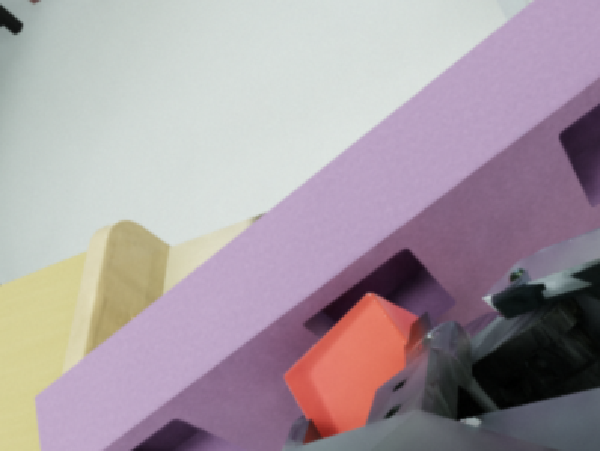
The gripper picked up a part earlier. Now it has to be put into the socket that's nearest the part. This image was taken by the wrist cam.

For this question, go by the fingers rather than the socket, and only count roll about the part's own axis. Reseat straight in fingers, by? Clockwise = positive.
+8°
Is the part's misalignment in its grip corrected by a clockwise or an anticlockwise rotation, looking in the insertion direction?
Clockwise
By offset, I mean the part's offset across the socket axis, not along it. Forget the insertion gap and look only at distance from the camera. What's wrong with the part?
Too close to the camera.
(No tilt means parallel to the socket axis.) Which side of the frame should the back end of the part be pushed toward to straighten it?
Left
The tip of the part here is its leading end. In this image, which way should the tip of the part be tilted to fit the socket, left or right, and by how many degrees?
Right, 6 degrees
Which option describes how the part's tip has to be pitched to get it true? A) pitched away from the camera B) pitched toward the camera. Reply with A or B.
A
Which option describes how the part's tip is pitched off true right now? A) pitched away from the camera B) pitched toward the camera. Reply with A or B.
B
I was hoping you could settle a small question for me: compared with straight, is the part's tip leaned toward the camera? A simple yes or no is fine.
Yes
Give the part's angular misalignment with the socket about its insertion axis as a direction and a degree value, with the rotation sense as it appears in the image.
anticlockwise 8 deg
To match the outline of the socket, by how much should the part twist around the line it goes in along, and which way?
Clockwise, 8°.
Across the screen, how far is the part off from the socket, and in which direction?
9 mm to the left
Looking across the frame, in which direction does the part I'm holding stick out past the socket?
To the left.
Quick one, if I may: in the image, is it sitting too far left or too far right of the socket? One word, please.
left
